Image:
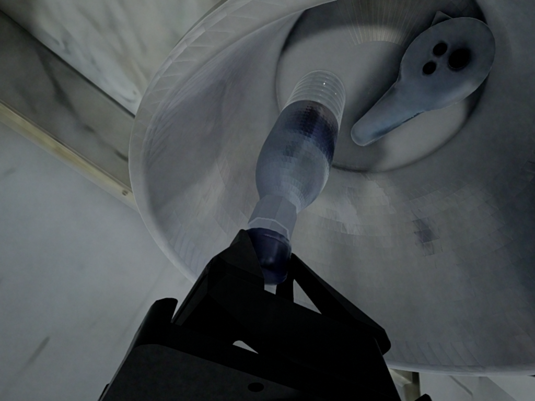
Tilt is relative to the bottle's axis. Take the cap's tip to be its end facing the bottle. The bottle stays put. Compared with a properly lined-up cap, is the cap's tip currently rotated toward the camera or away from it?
The tip is rotated 4° toward the camera.
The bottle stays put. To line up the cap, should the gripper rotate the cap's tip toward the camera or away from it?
Rotate the tip 4° away from the camera.
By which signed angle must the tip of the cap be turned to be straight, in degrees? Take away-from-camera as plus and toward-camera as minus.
+4°
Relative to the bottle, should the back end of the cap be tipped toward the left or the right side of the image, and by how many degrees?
Toward the left side, 5 degrees
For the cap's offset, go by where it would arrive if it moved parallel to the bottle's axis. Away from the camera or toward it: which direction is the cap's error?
Away from the camera.
